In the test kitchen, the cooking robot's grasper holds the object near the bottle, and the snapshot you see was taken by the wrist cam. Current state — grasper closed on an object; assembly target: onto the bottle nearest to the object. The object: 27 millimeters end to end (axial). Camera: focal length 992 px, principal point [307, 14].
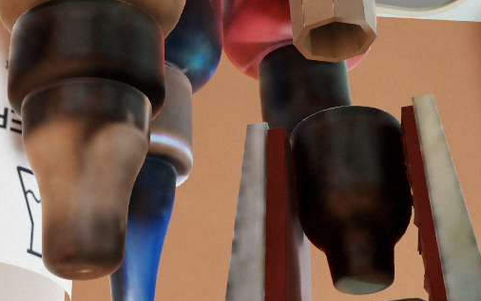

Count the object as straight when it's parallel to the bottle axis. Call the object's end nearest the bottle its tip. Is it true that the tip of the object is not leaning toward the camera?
Yes
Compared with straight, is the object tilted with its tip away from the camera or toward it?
It's tilted with its tip away from the camera.
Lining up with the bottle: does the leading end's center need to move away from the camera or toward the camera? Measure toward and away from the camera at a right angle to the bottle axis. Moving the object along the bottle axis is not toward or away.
Toward
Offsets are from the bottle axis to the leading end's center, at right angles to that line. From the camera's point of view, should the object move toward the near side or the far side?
Toward the near side.
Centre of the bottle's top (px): [335, 40]
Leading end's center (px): [345, 134]
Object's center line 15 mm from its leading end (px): [355, 213]
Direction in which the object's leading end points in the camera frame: [-0.08, -0.80, 0.60]
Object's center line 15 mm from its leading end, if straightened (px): [356, 215]
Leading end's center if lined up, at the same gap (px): [345, 120]
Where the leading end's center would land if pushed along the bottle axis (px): [336, 54]
